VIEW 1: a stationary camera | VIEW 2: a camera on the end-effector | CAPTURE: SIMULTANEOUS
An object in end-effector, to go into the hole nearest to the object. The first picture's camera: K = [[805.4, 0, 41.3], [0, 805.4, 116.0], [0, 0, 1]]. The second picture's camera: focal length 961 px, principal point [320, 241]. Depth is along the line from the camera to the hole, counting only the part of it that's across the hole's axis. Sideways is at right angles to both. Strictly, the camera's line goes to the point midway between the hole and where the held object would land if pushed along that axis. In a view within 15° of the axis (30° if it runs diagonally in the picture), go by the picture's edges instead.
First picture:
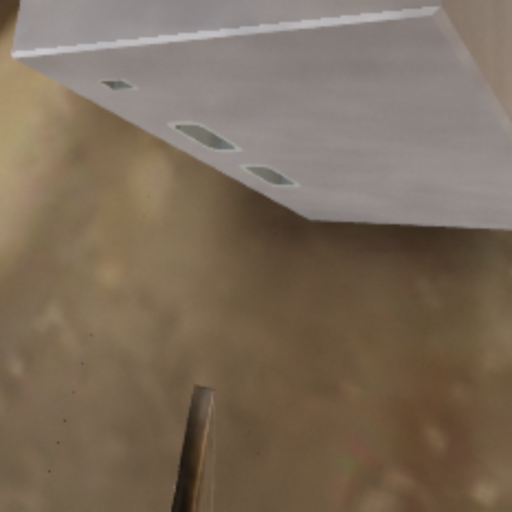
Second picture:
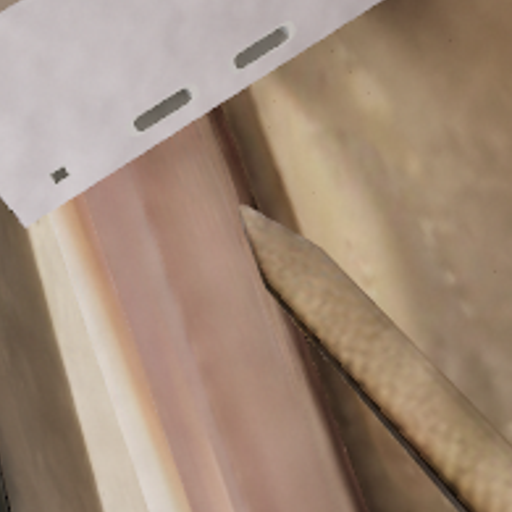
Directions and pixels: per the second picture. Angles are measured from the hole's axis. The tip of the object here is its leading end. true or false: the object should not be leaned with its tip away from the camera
false

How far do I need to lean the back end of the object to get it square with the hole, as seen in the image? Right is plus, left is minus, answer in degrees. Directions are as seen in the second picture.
-3°

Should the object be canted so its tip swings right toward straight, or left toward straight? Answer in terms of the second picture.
Right

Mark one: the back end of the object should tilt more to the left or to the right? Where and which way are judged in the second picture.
left

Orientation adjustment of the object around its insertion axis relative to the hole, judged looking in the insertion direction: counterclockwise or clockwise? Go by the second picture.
counterclockwise

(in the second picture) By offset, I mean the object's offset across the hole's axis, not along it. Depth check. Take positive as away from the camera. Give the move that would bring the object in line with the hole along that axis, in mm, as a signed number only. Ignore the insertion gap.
+4

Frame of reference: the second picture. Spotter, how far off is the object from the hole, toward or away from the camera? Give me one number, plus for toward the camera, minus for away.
+4 mm
